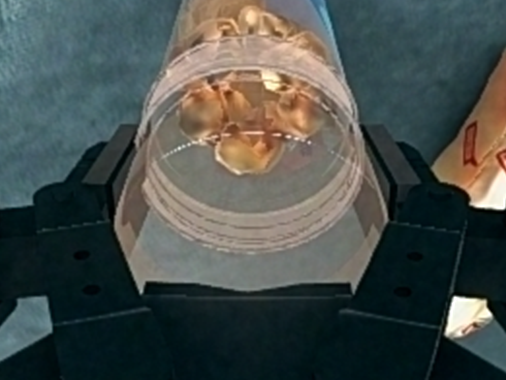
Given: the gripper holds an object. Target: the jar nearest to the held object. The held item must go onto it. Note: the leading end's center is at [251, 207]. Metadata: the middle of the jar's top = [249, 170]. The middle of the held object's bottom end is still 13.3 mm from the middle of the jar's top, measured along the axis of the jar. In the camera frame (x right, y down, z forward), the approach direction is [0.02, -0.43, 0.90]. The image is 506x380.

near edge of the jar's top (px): [251, 64]
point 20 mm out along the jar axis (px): [248, 227]
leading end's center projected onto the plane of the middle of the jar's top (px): [252, 171]
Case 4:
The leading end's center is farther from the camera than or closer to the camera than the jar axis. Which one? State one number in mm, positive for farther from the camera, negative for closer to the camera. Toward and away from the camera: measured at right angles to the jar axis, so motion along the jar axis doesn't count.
+0.3
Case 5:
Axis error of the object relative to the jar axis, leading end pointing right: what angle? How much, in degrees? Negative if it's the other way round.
-0.6
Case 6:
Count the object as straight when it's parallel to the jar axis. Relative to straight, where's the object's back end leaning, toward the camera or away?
It's leaning toward the camera.
